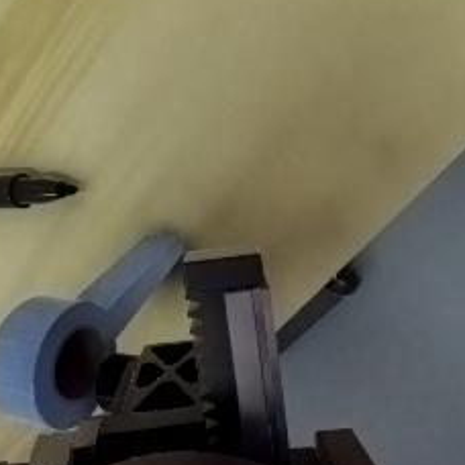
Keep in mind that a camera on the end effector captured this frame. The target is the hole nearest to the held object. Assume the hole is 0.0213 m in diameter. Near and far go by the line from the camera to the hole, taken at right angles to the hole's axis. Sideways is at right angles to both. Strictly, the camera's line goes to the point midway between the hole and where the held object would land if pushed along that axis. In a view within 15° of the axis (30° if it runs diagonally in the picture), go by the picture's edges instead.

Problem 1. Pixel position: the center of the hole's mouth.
(79, 363)
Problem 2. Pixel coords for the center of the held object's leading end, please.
(113, 382)
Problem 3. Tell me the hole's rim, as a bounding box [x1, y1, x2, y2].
[54, 328, 101, 400]
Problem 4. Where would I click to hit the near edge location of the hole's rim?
(56, 358)
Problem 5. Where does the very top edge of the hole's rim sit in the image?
(88, 328)
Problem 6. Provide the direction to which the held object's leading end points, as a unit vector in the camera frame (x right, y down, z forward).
[-0.88, 0.08, 0.47]
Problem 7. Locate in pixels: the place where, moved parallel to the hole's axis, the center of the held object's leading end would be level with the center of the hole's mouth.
(103, 380)
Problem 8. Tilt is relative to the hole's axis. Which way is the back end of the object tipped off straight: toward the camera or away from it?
The back end is tipped toward the camera.
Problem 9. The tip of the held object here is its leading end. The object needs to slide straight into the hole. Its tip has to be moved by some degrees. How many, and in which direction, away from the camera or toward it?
4 degrees, toward the camera.
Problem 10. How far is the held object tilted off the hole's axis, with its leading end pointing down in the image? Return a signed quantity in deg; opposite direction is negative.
3
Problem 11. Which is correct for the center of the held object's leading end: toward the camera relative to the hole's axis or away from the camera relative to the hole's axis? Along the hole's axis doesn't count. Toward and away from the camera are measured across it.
away
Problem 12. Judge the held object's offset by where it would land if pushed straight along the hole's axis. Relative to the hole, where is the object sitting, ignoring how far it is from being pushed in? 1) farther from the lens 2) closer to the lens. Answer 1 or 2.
1
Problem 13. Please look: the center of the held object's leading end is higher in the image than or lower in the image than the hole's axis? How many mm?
lower, 3.5 mm
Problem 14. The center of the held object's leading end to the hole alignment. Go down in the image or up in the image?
up
